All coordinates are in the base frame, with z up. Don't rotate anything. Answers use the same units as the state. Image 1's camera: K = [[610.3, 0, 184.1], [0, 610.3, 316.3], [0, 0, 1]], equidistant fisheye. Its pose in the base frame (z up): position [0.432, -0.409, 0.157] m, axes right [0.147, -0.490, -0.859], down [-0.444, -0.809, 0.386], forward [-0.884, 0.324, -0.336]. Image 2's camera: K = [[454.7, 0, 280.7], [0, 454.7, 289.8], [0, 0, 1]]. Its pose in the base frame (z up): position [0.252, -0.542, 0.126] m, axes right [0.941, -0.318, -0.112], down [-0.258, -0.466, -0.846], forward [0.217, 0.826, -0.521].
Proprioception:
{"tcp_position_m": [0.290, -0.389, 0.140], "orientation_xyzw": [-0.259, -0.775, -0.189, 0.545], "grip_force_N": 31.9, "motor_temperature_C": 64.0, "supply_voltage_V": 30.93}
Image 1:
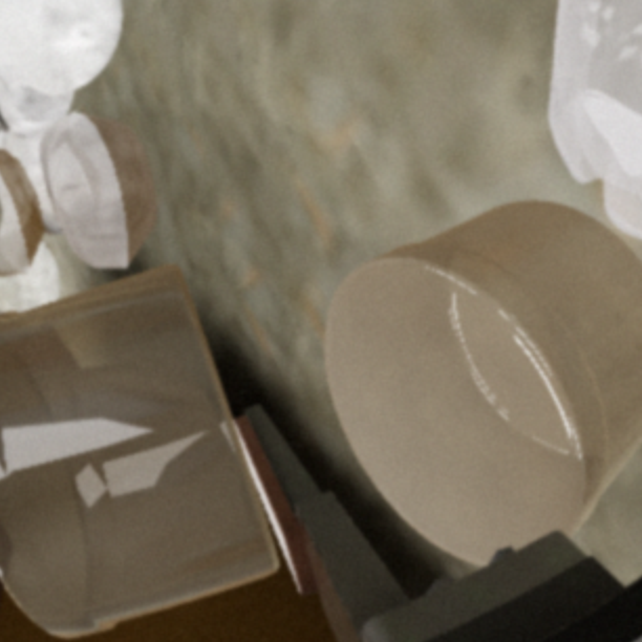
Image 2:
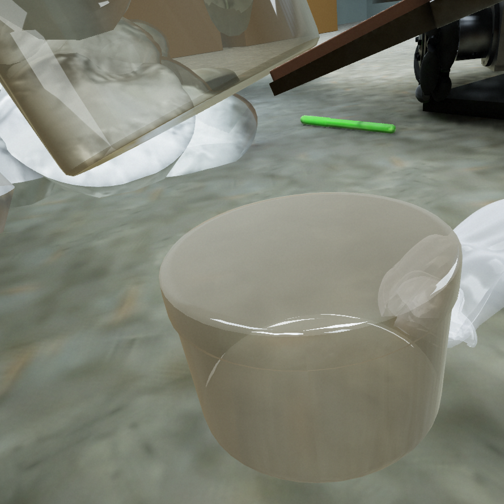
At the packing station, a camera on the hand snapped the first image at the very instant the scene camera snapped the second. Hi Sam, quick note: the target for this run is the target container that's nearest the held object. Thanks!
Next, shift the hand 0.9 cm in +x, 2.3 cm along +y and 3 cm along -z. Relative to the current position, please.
[0.009, 0.023, -0.030]

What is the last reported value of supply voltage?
30.93 V

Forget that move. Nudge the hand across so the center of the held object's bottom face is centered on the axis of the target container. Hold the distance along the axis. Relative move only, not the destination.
[0.022, -0.033, 0.000]
